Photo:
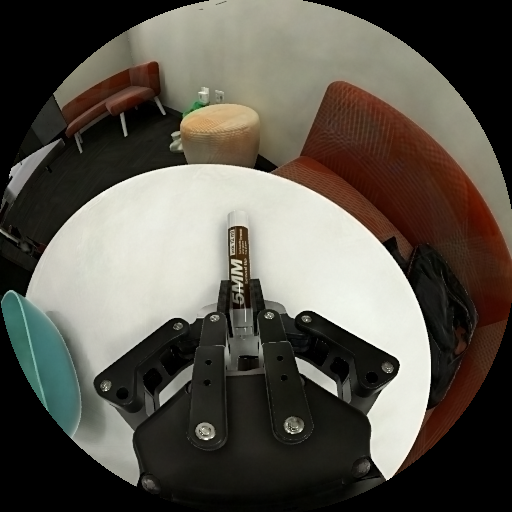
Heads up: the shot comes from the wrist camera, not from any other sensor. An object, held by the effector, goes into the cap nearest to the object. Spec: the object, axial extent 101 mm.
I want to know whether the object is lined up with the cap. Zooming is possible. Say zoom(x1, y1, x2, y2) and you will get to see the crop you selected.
zoom(170, 260, 280, 370)
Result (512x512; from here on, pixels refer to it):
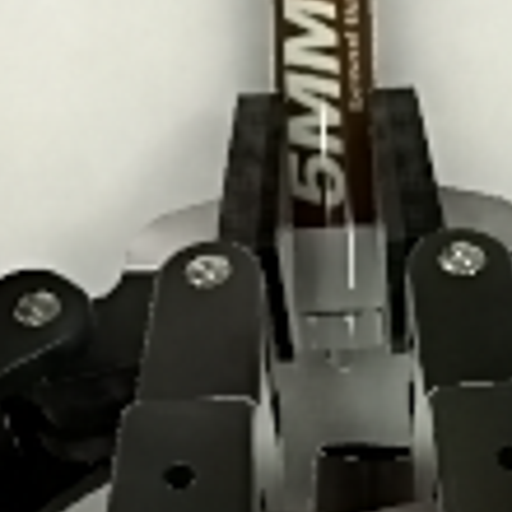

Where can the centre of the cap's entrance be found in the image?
(367, 451)

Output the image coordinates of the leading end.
(342, 369)

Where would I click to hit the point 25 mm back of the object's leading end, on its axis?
(331, 214)

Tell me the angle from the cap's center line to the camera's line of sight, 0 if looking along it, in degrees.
80.4

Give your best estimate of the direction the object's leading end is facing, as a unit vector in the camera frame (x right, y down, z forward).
[0.07, 0.94, -0.33]

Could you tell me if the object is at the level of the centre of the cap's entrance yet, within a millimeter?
No

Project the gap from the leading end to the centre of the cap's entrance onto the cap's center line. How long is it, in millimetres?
12.7 mm

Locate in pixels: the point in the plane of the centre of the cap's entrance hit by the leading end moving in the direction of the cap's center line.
(339, 447)

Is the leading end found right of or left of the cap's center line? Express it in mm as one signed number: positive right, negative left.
-4.3

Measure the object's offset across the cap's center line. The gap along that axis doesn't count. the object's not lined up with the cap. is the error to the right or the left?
to the left

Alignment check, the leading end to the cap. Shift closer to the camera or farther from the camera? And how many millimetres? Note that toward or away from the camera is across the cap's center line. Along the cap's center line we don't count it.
Hard to tell from this view: somewhere between 16.0 mm closer and 3.0 mm farther. I'd look again from closer, or from another side.
